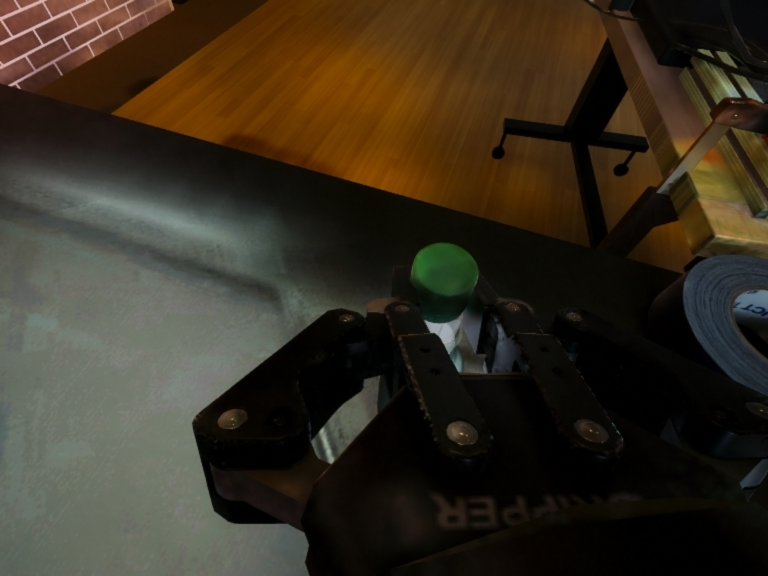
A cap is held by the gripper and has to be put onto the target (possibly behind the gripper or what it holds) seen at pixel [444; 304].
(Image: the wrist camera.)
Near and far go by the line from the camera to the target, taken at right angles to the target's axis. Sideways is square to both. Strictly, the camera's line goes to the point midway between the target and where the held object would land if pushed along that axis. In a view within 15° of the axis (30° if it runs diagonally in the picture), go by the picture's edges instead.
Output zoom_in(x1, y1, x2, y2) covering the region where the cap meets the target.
zoom_in(370, 230, 480, 340)
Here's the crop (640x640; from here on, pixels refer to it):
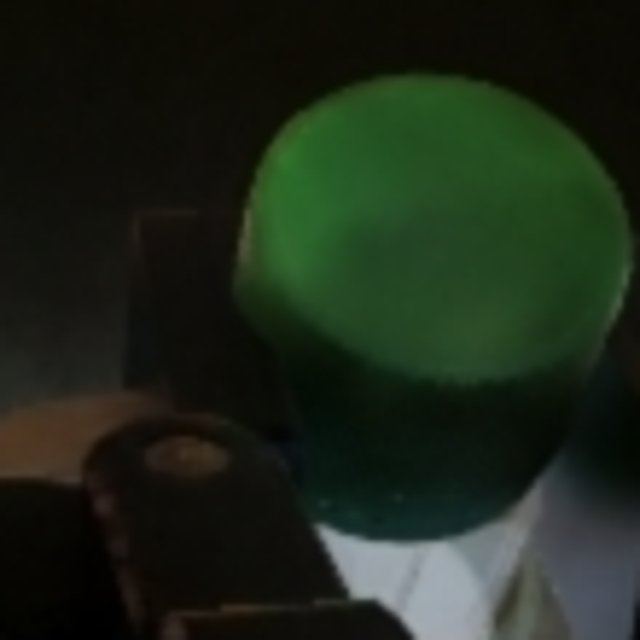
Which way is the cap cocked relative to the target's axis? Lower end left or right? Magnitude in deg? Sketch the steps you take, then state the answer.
Lower end at [387, 394]
20 mm back along its center line: [436, 240]
If it were straight, that would be at [439, 234]
The difference has a component of 1.3 px left
At about 15.33 px/mm, that's 1.3 / 15.33 = 0.1 mm
Its upper end leans asin(0.1 / 20) = 0° that way
Final answer: 0°
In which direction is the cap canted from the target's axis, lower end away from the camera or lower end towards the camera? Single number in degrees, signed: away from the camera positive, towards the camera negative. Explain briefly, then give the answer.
If it were straight, the cap would be seen about 34° from end-on
It's seen about 32° from end-on
Its upper end leans 34 - 32 = 2° towards the camera, so its lower end points away from the camera
Final answer: 2
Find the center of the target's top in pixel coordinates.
[432, 433]
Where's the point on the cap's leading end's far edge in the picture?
[433, 264]
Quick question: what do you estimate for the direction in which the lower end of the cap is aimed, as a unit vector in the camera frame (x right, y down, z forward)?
[-0.04, 0.53, 0.85]
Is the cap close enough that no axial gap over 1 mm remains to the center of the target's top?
no
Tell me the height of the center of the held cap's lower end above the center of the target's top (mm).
3.1 mm
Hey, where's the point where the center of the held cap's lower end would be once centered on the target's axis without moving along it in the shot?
[440, 412]
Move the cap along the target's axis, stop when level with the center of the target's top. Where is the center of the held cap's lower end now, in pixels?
[380, 416]
